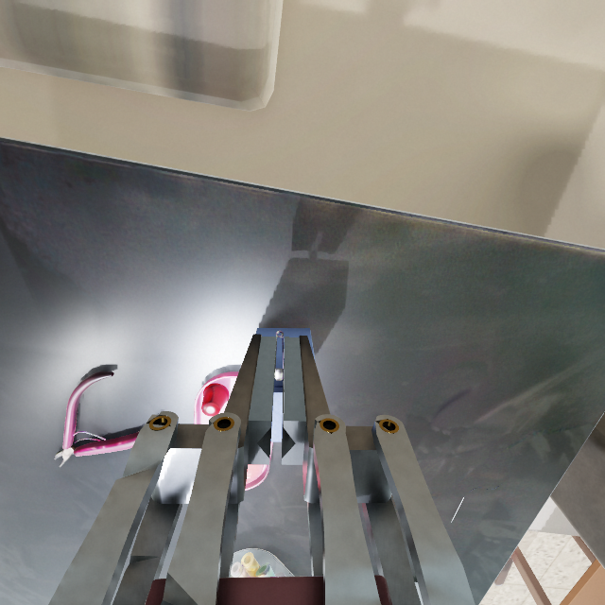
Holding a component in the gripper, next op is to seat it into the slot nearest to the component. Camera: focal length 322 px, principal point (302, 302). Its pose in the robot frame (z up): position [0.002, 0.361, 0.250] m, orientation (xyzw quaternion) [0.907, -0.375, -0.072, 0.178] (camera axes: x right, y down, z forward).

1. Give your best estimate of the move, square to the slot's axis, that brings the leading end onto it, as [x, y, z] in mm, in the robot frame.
[0.3, -0.3, 1.6]
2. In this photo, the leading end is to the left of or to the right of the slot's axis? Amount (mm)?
0.3 mm left
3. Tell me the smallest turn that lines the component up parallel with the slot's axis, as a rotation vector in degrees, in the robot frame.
[1, -1, 0]
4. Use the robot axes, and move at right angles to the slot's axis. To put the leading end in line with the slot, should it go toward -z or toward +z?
+z
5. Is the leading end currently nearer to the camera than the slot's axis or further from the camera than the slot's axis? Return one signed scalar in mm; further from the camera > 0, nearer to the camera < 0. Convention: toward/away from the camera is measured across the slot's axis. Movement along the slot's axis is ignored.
1.6
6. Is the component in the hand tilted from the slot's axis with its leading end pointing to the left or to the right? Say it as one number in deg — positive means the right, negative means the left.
0
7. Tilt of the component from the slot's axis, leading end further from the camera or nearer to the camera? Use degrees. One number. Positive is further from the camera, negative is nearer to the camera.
-2
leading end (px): (278, 380)
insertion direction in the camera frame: [-0.03, 0.93, 0.38]
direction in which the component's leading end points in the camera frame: [-0.04, 0.94, 0.35]
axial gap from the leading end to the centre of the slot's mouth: 2.5 mm
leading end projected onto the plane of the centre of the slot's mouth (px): (278, 384)
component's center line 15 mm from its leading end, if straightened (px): (279, 356)
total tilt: 2°
